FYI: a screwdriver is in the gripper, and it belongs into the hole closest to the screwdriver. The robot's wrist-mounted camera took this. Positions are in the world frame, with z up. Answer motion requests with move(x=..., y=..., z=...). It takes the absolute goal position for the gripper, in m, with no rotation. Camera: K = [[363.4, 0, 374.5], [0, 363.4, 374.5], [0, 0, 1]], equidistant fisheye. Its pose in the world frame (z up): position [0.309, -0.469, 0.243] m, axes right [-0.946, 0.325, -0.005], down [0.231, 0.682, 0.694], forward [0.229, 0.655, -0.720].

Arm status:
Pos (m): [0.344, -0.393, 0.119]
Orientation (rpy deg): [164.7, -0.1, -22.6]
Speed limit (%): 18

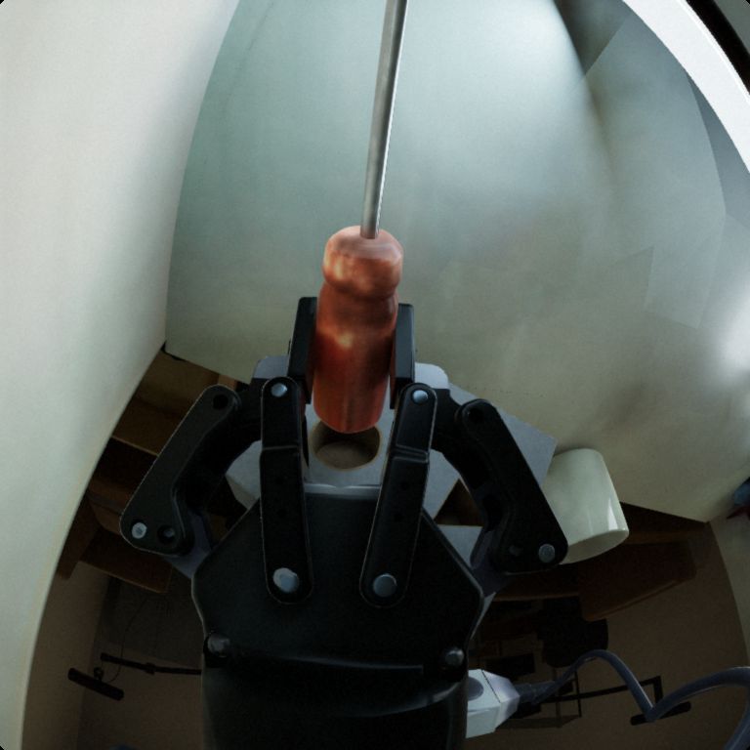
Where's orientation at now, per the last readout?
[164.7, -0.1, -22.6]
